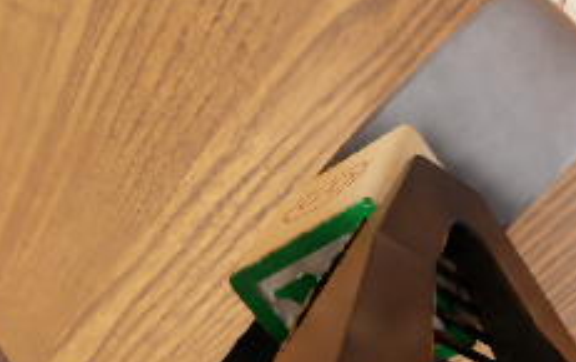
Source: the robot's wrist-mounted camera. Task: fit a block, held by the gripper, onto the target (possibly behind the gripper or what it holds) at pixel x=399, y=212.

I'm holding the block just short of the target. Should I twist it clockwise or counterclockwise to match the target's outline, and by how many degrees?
Counterclockwise, 15 degrees.
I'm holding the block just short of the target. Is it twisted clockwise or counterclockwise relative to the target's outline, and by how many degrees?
Clockwise, 15 degrees.
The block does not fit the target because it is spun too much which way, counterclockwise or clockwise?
clockwise
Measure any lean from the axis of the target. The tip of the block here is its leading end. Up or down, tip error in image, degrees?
Up 6°
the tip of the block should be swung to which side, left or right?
right
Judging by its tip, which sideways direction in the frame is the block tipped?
Left
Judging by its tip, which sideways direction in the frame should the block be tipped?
Right
